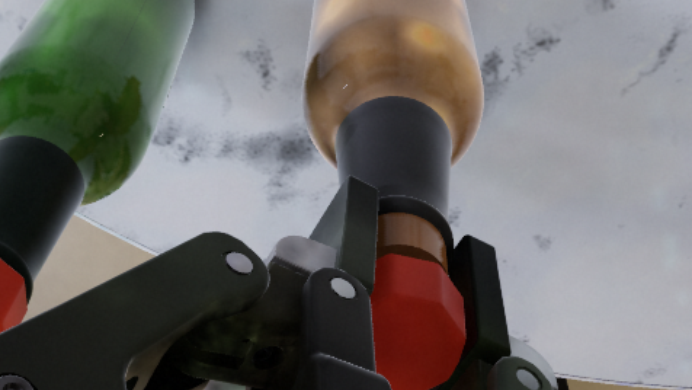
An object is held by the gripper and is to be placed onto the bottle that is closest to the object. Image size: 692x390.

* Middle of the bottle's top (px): x=398, y=285
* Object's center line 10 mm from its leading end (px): x=401, y=336
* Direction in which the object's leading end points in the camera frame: [0.05, -0.45, 0.89]
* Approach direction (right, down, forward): [0.04, -0.54, 0.84]
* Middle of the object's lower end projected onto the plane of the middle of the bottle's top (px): x=399, y=292
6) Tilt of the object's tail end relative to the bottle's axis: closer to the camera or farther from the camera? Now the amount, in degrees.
6° closer
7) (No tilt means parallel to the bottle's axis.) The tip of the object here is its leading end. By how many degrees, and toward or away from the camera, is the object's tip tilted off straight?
6 degrees, away from the camera.
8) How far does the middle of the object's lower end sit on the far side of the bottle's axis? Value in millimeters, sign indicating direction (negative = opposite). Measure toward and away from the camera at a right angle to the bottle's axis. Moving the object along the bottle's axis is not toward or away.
1.8
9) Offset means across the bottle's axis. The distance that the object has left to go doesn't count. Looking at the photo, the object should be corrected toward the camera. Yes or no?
Yes
